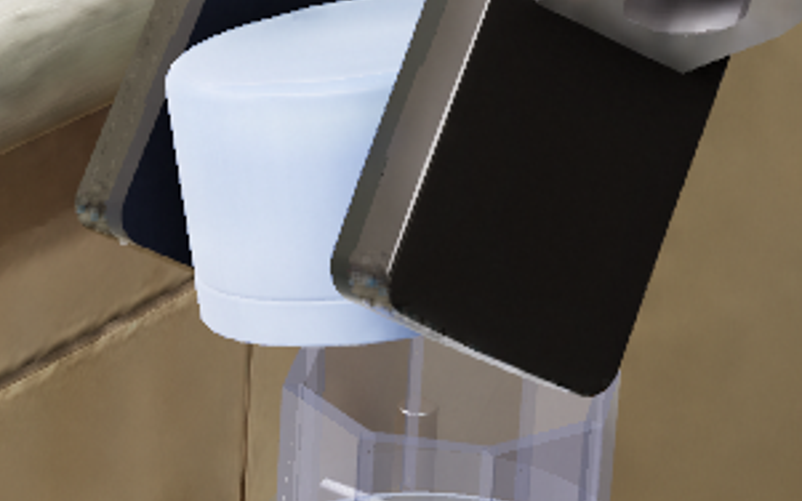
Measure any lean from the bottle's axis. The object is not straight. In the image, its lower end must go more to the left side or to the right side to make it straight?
left
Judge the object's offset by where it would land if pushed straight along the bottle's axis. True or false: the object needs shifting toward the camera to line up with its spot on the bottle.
True
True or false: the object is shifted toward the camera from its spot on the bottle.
False
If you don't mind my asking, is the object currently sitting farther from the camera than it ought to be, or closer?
farther
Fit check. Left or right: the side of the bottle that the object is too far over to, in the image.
Left
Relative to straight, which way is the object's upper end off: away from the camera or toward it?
Its upper end is off away from the camera.
